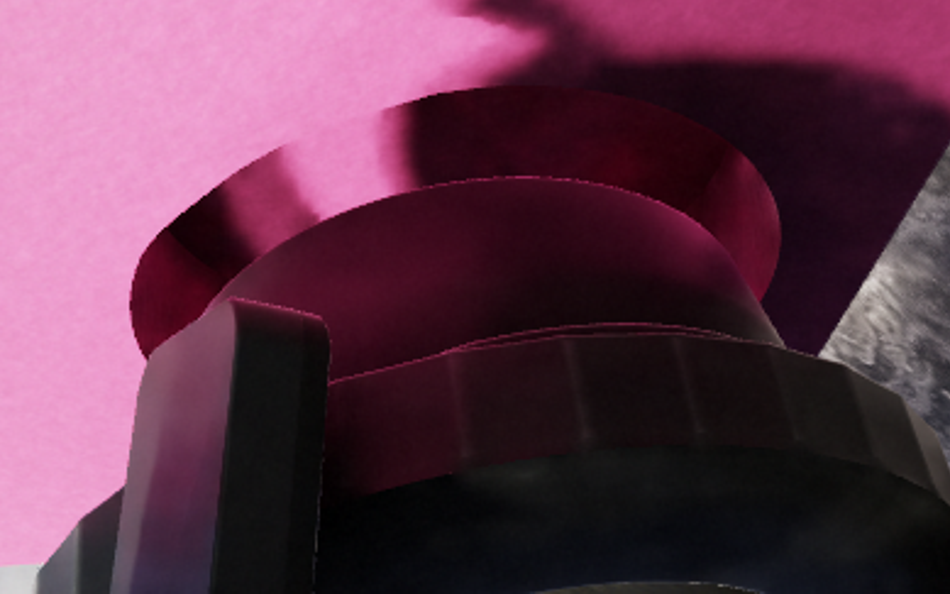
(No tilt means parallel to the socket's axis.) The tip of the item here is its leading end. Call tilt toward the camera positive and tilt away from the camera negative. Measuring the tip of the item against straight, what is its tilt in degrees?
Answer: -3°
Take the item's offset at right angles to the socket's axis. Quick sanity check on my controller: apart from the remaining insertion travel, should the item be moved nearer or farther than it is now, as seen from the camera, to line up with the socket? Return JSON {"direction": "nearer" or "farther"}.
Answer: {"direction": "nearer"}
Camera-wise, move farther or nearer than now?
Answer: Nearer
